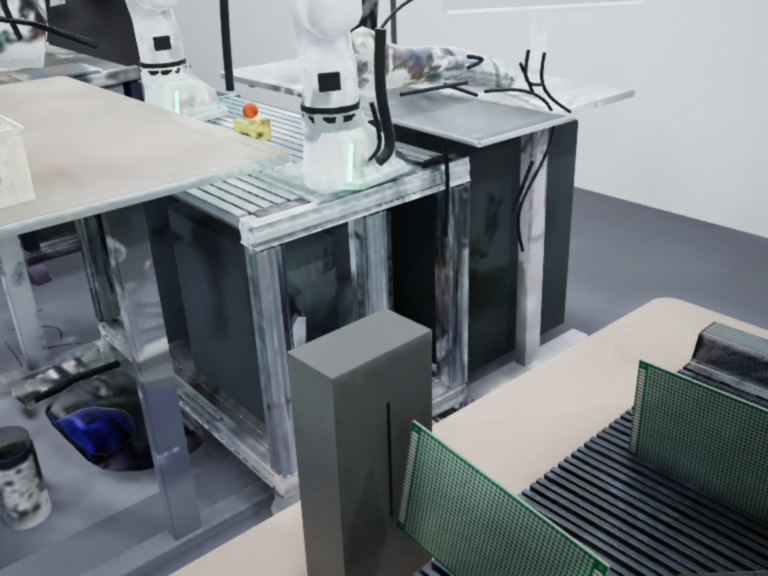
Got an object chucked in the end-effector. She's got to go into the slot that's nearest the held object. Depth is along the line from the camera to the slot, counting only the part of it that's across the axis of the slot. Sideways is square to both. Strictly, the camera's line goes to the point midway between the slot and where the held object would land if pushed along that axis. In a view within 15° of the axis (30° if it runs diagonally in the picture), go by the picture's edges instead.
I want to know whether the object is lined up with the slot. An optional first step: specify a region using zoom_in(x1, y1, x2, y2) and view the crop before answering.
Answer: zoom_in(300, 296, 580, 576)
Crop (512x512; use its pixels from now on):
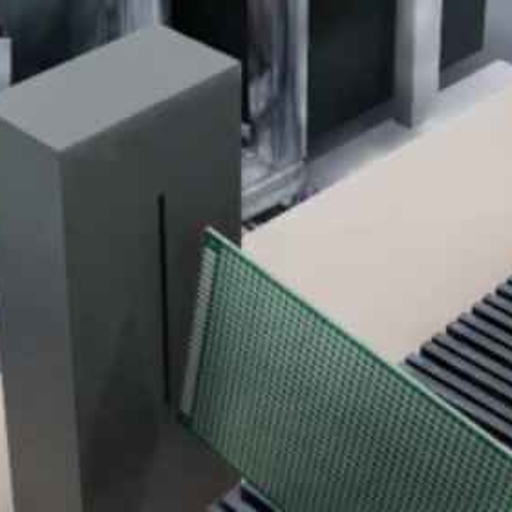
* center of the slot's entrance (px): (164, 306)
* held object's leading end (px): (191, 327)
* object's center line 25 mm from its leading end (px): (252, 376)
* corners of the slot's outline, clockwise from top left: (158, 196), (164, 193), (170, 406), (164, 410)
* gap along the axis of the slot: 11.4 mm
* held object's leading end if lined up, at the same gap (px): (190, 323)
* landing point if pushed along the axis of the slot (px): (165, 310)
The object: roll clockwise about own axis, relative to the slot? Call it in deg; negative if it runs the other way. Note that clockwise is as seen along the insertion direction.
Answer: 1
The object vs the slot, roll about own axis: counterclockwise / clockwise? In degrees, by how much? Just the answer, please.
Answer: 1 deg clockwise
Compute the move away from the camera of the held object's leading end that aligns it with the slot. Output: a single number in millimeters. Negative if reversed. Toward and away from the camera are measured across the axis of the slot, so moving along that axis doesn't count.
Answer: -1.7
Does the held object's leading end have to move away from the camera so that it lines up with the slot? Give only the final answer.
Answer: no
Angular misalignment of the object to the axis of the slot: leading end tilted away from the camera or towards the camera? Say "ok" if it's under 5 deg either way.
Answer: towards
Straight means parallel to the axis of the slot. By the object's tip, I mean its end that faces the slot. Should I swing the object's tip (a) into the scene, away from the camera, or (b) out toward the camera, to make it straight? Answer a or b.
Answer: a
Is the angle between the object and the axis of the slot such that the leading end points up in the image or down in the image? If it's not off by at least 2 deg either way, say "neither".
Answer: up
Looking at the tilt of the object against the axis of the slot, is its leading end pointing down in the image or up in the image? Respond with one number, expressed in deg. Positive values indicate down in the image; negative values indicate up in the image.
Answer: -5
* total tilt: 10 deg
